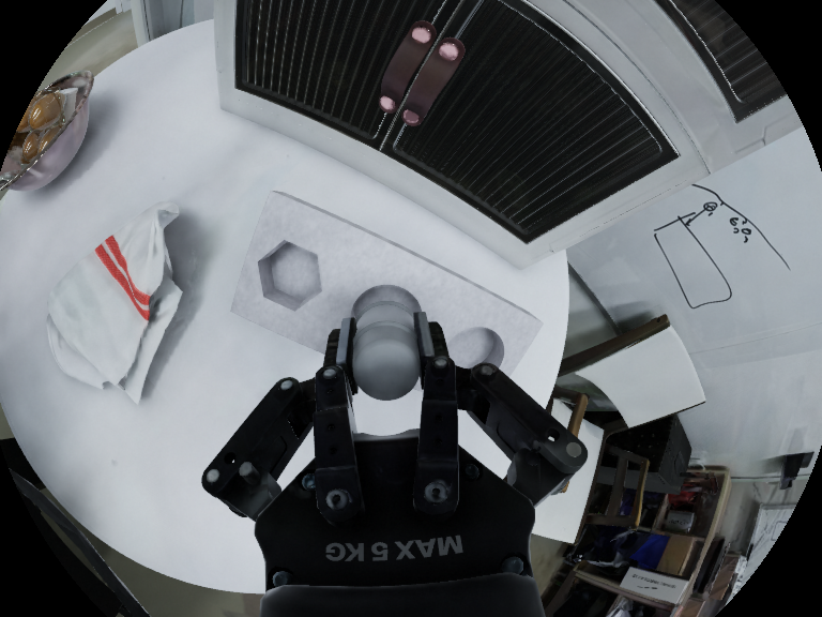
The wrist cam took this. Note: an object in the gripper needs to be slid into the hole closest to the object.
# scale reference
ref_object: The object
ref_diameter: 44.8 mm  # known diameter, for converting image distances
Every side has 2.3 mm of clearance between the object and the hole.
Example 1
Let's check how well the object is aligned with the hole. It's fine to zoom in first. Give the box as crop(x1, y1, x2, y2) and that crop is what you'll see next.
crop(260, 250, 490, 480)
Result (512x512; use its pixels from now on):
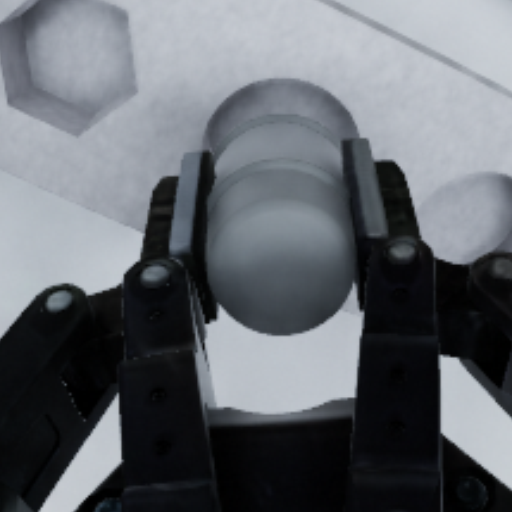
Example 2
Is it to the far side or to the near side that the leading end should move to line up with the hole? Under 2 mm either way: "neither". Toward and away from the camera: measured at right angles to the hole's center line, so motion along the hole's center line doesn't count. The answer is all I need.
near side
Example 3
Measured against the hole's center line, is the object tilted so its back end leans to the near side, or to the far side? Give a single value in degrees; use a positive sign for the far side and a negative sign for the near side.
-11
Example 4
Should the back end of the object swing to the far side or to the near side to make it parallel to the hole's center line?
far side
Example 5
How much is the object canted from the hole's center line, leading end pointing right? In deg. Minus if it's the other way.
0
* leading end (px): (281, 188)
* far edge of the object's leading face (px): (285, 260)
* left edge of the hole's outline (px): (201, 160)
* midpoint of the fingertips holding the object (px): (277, 178)
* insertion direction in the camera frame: [-0.10, -0.33, 0.94]
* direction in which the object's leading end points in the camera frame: [-0.09, -0.13, 0.99]
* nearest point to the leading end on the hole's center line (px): (282, 170)
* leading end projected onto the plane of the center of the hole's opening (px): (280, 173)
